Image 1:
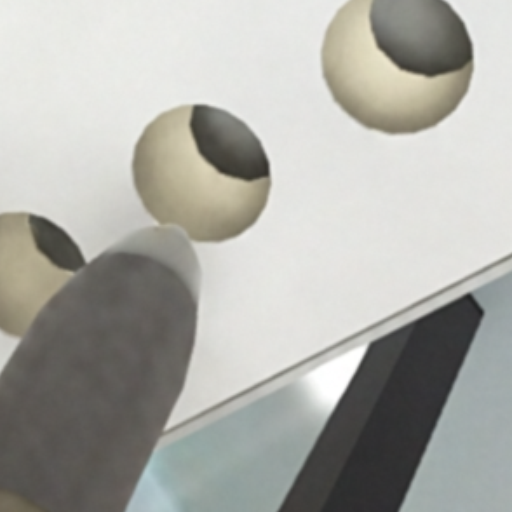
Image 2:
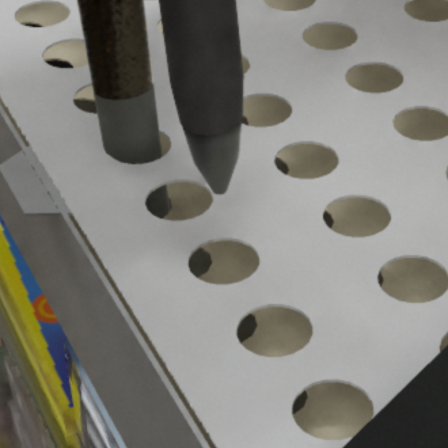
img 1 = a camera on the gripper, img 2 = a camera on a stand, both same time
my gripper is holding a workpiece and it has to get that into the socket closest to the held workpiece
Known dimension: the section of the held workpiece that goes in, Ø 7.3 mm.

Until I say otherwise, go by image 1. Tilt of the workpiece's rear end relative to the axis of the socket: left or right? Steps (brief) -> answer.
Leading end at (172, 238)
30 mm back along its center line: (76, 412)
If it were straight, that would be at (35, 394)
The difference has a component of 40.8 px right
At about 15.41 px/mm, that's 40.8 / 15.41 = 2.6 mm
Its rear end leans asin(2.6 / 30) = 5° that way, so its leading end points left
Answer: right
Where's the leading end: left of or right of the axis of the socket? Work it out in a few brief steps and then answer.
Leading end at (172, 238), socket at (200, 175)
Gap along the axis ≈ 16.9 mm
Pushed straight in, it lands at (231, 172)
Its miss has a component of 30.9 px right
Scale that way ≈ 11.92 px/mm
Offset = 30.9 / 11.92 = 2.6 mm
Answer: right
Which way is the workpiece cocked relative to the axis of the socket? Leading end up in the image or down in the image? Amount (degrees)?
up, 2°
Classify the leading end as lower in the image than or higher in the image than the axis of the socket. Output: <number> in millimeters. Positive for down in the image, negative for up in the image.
-0.5
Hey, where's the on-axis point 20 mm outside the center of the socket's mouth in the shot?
(126, 255)
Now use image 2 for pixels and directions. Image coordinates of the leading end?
(219, 189)
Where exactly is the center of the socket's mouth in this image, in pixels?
(223, 260)
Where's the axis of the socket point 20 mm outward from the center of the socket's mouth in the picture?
(218, 163)
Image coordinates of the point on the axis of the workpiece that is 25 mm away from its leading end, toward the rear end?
(204, 60)
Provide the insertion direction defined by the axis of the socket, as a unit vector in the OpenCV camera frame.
[-0.02, 0.80, 0.59]
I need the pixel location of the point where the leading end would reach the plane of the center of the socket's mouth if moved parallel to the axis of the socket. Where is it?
(224, 271)
